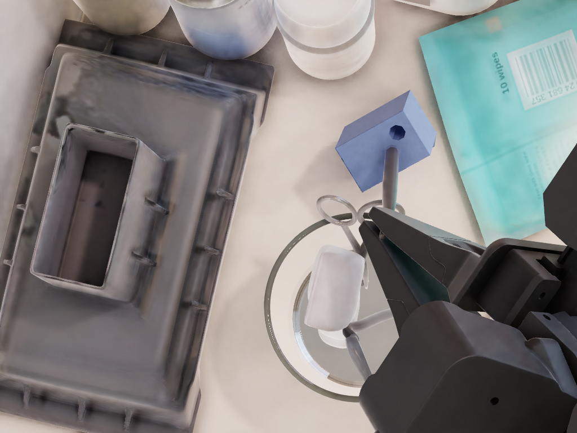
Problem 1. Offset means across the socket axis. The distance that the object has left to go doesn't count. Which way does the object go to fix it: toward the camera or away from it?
Toward the camera, 6.9 mm.
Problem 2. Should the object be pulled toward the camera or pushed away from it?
pulled
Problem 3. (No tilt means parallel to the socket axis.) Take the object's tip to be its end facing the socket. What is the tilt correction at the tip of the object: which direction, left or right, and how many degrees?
Right, 4°
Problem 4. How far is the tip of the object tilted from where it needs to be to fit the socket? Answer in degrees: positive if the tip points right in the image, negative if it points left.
-4°
